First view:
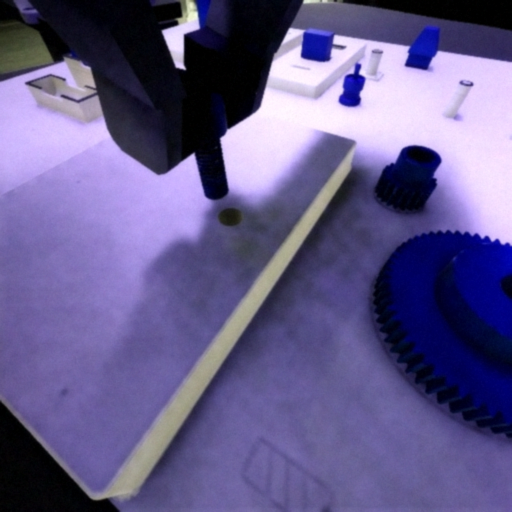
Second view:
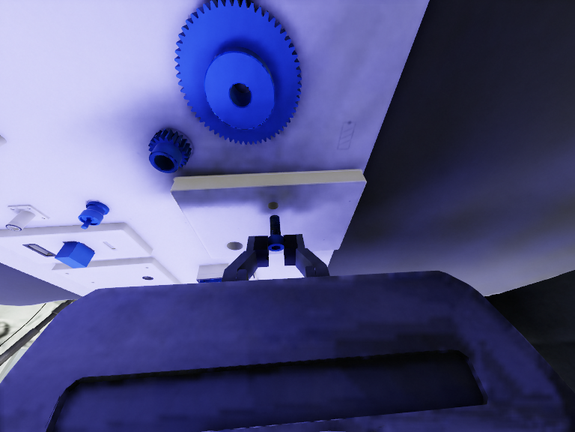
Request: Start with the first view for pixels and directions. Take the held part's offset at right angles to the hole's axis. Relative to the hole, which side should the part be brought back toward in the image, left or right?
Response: Right
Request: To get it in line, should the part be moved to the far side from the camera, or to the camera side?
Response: To the camera side, 2.4 mm.
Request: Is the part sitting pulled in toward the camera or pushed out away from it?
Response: Pushed out away from the camera, 2.4 mm.
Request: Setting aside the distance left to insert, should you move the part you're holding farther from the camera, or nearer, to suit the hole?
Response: Nearer
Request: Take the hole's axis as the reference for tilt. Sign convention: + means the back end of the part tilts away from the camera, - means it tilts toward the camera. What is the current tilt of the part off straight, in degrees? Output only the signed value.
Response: +3
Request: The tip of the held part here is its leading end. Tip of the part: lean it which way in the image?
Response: Left
